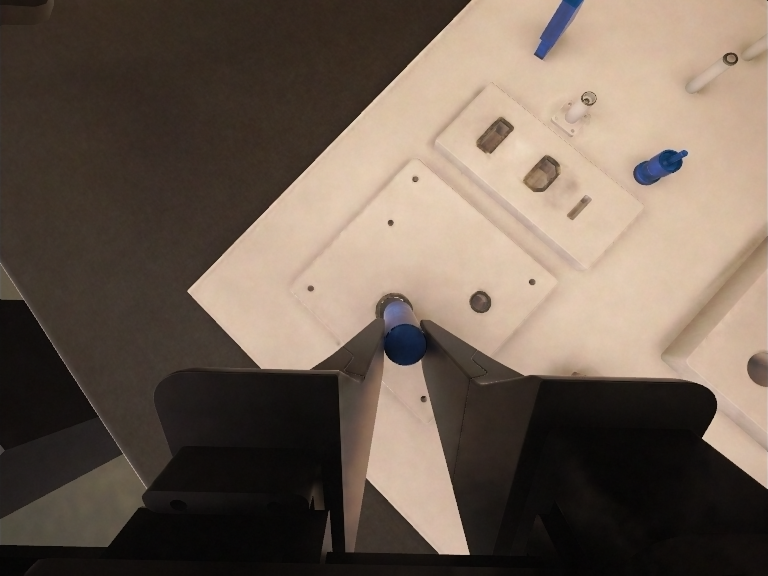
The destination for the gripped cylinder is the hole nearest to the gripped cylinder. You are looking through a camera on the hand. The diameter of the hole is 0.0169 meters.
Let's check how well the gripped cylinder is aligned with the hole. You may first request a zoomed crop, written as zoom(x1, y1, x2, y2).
zoom(340, 280, 440, 380)
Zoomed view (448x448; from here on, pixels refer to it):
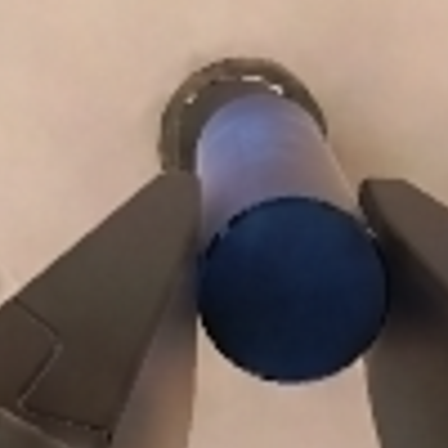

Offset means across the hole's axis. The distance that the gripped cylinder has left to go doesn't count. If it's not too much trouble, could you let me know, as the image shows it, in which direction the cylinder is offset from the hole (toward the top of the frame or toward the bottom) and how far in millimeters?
Toward the bottom of the frame, 1.7 mm

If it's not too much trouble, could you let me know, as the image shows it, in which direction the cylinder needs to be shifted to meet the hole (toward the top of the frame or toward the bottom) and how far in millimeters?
Toward the top of the frame, 1.7 mm

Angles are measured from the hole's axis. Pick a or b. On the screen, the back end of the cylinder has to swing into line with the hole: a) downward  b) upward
b

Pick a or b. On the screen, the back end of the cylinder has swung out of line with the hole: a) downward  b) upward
a

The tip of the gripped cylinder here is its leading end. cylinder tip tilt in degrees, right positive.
-2

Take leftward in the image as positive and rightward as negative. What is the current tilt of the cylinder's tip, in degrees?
2°
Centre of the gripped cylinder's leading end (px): (261, 156)
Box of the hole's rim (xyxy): [173, 75, 307, 209]
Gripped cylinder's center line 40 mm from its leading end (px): (285, 259)
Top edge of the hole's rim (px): (240, 74)
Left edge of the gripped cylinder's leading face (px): (196, 157)
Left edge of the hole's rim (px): (173, 142)
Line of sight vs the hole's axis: 1°
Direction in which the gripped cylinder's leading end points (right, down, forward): [0.00, -0.13, 0.99]

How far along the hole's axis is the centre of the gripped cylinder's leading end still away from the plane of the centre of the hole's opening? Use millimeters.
Unclear when looking along the axis: probably 0 to 11 mm. A side view would help.
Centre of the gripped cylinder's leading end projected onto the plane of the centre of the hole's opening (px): (260, 155)
